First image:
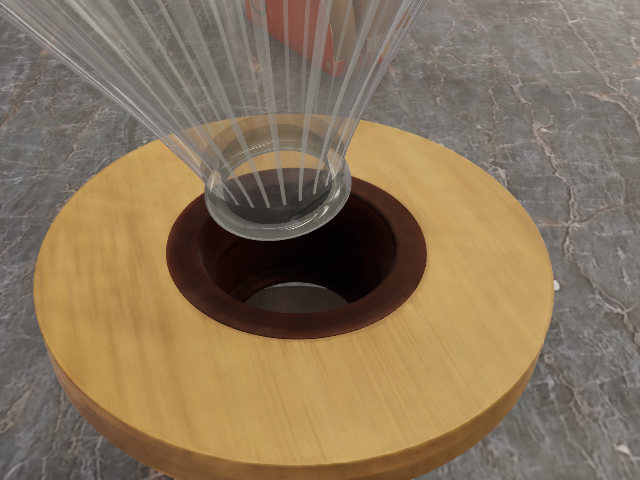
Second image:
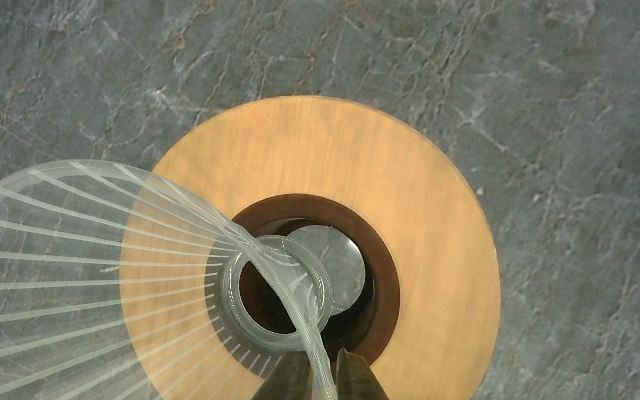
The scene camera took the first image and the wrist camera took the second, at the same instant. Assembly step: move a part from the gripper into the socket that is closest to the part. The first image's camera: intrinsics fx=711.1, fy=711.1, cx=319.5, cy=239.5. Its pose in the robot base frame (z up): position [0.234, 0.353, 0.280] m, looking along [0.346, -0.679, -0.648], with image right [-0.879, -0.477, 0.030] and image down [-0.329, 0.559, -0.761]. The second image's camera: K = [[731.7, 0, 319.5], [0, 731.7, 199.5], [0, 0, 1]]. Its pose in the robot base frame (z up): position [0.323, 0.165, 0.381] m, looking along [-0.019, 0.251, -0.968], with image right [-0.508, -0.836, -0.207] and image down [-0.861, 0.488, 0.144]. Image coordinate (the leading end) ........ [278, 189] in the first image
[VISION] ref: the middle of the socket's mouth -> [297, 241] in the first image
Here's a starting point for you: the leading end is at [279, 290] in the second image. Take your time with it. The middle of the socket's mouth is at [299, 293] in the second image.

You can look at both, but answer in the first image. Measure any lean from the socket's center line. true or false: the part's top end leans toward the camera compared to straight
true
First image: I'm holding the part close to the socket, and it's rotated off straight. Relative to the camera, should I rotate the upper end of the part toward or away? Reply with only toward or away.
away
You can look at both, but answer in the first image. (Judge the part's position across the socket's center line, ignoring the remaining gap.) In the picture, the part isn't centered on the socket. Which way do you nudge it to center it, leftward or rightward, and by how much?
Rightward, 4.4 mm
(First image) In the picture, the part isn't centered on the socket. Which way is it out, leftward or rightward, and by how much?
Leftward, 4.4 mm
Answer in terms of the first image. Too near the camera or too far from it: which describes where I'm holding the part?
Too far from it.
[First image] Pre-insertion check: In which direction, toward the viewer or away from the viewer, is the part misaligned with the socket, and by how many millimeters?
Away from the viewer, 2.5 mm
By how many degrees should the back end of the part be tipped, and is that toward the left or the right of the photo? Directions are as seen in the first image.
8°, toward the right.
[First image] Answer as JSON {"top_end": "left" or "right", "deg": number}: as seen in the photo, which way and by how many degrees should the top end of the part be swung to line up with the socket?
{"top_end": "right", "deg": 8}
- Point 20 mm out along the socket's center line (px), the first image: [298, 172]
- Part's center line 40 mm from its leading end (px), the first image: [248, 34]
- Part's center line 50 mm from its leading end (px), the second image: [185, 355]
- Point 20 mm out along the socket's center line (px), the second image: [282, 312]
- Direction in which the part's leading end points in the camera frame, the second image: [0.37, -0.18, 0.91]
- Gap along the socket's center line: 13.5 mm
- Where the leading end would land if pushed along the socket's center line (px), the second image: [290, 279]
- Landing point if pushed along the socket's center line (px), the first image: [279, 234]
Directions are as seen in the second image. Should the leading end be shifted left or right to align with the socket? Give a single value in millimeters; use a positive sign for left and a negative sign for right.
-2.6
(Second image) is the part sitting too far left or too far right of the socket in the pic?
too far left
